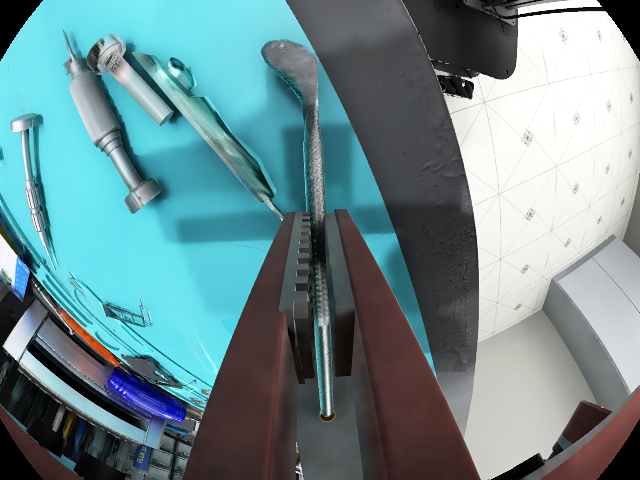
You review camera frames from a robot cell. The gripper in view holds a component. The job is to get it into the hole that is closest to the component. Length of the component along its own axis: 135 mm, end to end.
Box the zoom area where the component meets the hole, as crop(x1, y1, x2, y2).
crop(270, 350, 370, 450)
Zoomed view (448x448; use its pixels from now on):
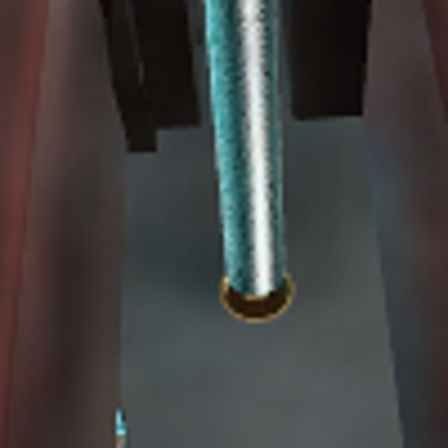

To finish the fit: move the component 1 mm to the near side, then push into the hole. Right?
Not yet. Swing the component's rear end 2 deg right and 21 deg to the near side, pivoting on its leading end. Then make that move, and push it straight in.

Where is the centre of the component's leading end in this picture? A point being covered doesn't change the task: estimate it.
[256, 278]

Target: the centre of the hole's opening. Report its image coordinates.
[256, 289]

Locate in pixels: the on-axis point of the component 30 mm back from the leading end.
[243, 43]

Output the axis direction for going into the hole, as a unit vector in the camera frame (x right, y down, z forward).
[0.02, 0.83, 0.55]

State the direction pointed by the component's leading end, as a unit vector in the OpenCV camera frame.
[0.05, 0.98, 0.21]

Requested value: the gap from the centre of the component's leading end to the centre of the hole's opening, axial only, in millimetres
1 mm

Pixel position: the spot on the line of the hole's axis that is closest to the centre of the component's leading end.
[256, 286]

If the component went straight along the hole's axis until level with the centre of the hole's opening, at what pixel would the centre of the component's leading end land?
[256, 282]
